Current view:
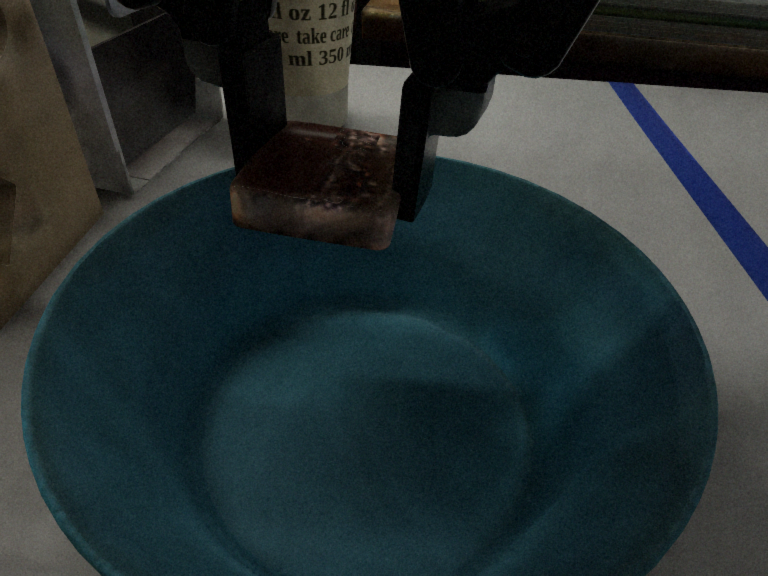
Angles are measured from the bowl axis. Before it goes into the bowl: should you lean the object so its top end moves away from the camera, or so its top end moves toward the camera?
toward

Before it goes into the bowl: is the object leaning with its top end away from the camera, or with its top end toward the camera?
away

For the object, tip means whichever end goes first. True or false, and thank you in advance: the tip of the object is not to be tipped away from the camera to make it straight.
False

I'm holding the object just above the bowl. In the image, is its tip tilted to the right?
No

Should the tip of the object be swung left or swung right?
It should be swung right.

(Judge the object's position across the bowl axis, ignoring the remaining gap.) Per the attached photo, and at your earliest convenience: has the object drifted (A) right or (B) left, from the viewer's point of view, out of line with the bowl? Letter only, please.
B

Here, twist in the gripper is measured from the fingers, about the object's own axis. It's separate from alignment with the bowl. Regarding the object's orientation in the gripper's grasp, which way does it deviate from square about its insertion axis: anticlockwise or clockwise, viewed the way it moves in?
Anticlockwise

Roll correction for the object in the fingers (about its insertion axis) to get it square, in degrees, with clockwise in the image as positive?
9°

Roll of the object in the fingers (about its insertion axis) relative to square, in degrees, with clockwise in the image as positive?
-9°

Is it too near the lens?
No

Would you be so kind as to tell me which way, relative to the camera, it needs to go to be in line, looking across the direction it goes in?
Toward the camera
